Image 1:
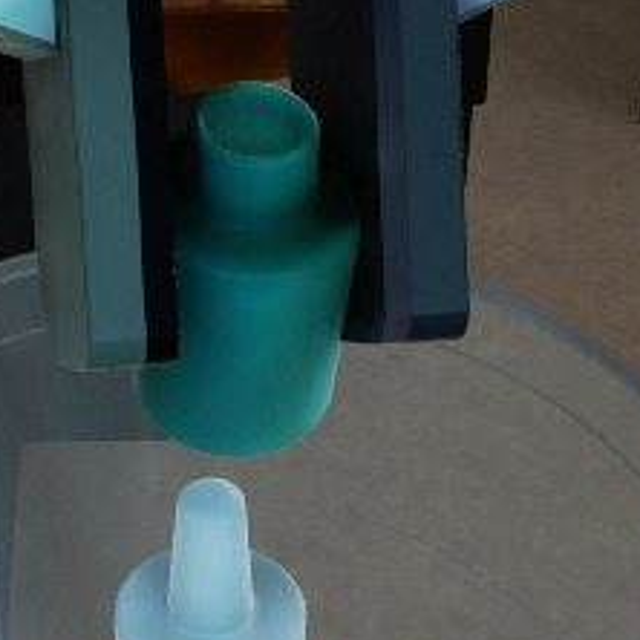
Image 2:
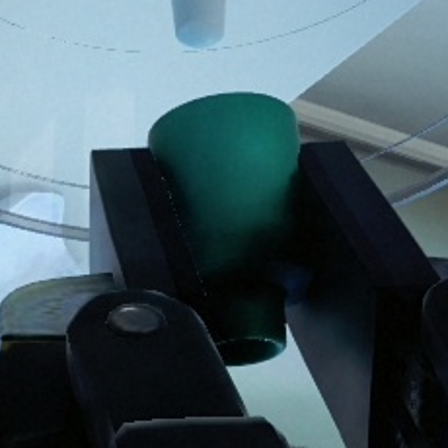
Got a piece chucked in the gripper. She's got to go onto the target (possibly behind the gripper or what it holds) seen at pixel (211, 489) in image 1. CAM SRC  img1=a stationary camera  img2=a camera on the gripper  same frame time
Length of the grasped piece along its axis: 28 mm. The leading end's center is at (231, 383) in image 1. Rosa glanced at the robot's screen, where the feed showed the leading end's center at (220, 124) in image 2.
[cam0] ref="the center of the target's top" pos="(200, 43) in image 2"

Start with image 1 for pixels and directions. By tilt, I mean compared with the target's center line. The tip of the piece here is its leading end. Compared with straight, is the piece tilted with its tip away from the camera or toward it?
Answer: It's tilted with its tip away from the camera.
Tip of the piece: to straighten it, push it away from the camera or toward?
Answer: Toward
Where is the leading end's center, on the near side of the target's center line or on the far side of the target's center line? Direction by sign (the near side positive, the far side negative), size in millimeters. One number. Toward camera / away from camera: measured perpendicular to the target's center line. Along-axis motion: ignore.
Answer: -0.7
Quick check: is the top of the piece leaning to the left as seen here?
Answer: No.
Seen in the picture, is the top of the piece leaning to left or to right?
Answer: right
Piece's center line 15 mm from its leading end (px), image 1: (243, 248)
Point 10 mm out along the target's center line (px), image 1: (213, 403)
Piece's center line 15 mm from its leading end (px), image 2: (230, 244)
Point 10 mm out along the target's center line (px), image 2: (205, 113)
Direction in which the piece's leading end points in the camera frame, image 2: [-0.01, -0.88, 0.48]
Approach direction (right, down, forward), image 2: [0.02, -0.84, 0.54]
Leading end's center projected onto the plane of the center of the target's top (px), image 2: (214, 42)
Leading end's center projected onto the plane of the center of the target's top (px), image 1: (228, 484)
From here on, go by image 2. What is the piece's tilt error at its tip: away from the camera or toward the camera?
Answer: The tip is off by 4° toward the camera.
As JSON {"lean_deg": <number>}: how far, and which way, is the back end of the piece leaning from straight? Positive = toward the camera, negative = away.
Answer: {"lean_deg": -4}
